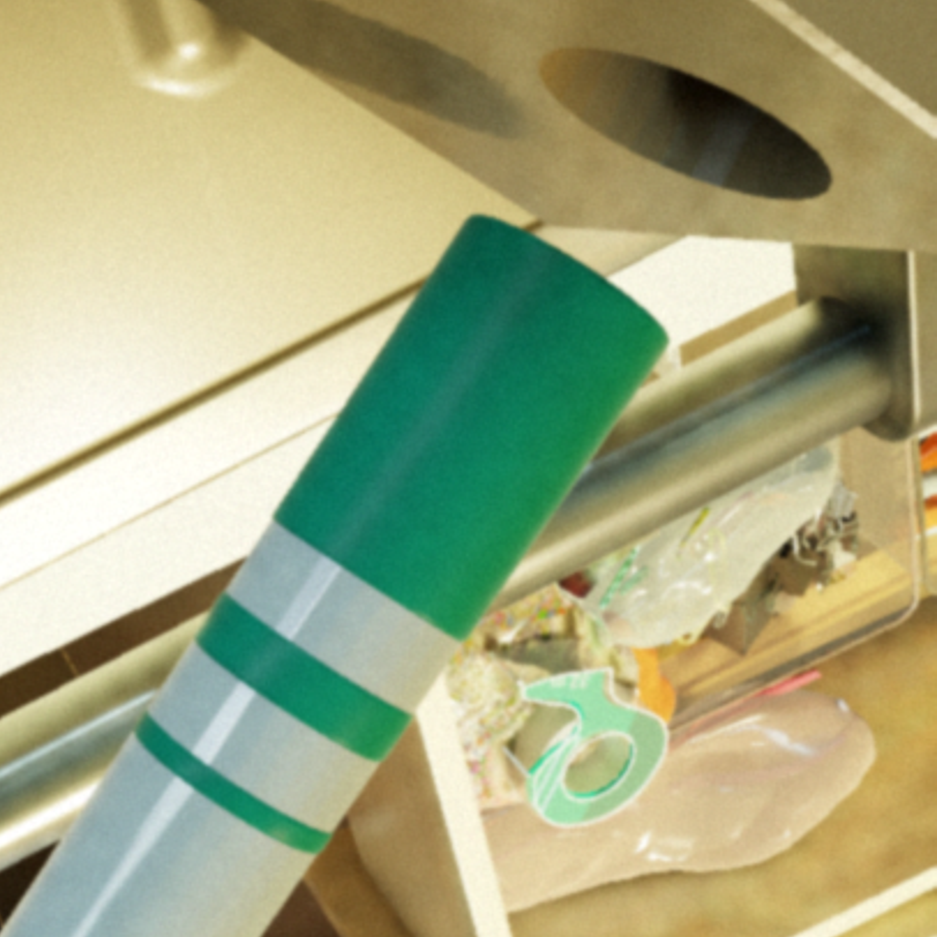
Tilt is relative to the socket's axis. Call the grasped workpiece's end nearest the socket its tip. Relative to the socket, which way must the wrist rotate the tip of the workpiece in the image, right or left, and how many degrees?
Left, 7 degrees
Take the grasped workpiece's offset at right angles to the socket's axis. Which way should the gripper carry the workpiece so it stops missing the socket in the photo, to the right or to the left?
It should carry it to the right.
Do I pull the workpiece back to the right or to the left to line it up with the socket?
right
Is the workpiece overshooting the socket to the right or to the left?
left
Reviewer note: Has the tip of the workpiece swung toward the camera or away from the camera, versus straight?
The tip has swung 3° toward the camera.
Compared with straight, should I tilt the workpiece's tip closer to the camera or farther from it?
Farther from the camera.
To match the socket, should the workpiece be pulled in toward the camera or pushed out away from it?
Pulled in
